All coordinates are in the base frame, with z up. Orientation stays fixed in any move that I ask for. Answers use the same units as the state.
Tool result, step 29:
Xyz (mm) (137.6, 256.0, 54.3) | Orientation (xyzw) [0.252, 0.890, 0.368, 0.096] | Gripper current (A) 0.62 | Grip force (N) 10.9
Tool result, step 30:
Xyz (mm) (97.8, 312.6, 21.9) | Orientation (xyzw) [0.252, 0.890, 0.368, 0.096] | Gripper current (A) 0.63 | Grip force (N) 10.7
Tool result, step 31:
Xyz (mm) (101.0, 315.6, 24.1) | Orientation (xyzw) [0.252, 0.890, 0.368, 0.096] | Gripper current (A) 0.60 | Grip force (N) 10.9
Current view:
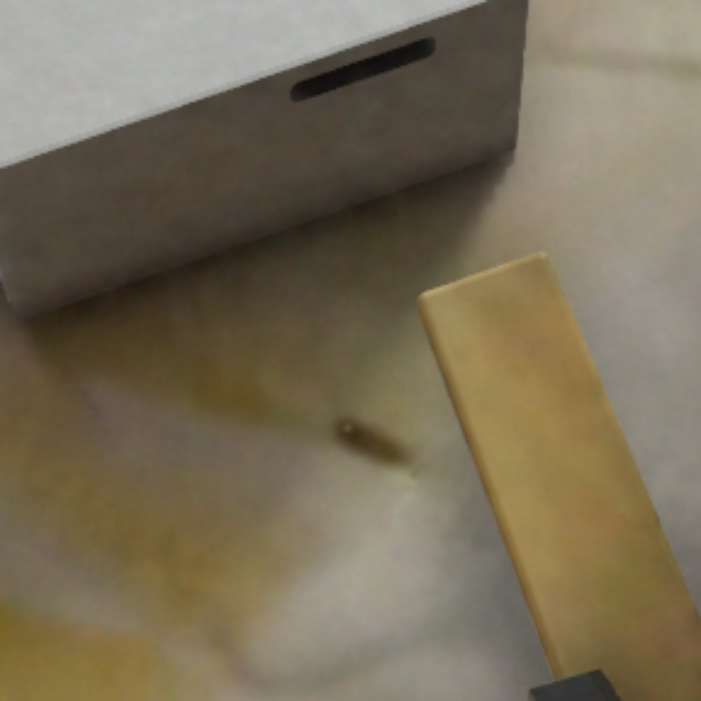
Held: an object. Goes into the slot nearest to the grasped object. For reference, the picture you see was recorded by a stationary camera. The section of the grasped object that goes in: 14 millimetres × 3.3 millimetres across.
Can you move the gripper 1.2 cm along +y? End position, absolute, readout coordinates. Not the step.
(101.0, 327.6, 24.1)
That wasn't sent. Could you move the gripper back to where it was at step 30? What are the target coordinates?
(97.8, 312.6, 21.9)
